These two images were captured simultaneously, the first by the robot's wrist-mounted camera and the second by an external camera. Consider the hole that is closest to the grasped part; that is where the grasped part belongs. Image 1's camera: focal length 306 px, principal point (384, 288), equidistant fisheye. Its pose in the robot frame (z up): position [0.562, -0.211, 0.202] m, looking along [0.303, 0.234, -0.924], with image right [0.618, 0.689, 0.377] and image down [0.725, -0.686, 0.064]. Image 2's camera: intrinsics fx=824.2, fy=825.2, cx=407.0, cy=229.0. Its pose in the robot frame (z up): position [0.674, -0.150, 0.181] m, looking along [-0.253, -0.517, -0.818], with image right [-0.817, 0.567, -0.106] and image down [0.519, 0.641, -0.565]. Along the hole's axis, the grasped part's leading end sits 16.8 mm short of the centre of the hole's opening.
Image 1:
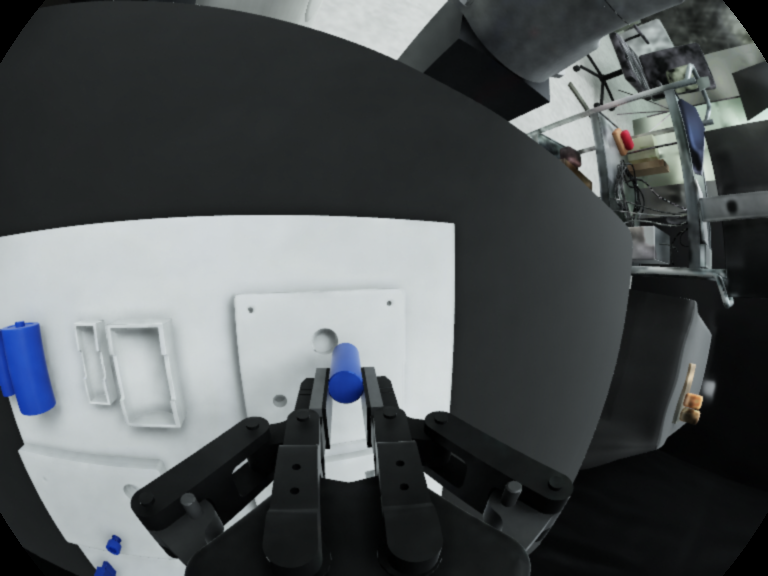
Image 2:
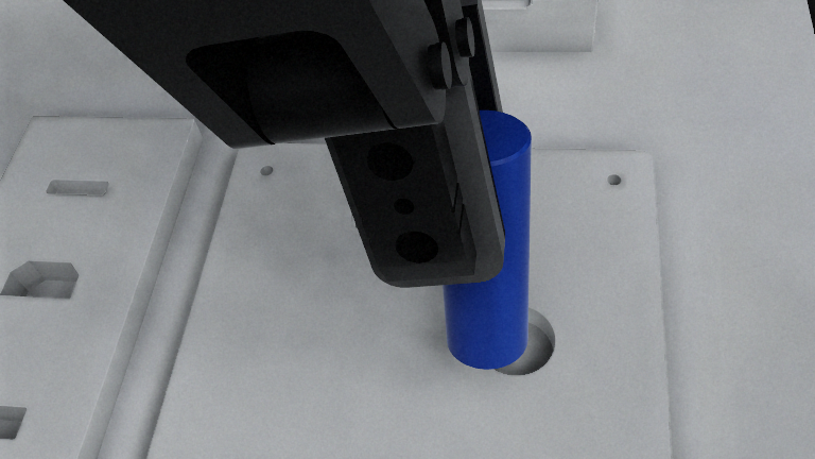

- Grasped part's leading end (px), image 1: (345, 355)
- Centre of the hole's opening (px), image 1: (324, 341)
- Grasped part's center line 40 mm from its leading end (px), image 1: (345, 380)
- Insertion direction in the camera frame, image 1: [-0.38, -0.06, 0.92]
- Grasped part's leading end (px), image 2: (487, 339)
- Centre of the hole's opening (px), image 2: (515, 339)
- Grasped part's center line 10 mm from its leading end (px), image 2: (486, 304)
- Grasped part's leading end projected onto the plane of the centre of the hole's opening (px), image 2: (489, 374)
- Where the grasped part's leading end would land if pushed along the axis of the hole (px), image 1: (338, 348)
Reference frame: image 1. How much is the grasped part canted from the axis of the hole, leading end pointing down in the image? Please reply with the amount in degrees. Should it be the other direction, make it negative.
-0.7
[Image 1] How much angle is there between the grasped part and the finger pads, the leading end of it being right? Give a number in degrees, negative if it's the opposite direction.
0.2
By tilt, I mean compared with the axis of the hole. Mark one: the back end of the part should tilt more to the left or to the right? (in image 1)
right
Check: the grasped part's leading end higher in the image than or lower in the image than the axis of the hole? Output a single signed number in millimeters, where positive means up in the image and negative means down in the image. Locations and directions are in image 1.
-5.2
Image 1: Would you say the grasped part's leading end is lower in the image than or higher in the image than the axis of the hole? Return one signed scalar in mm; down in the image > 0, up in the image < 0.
5.2
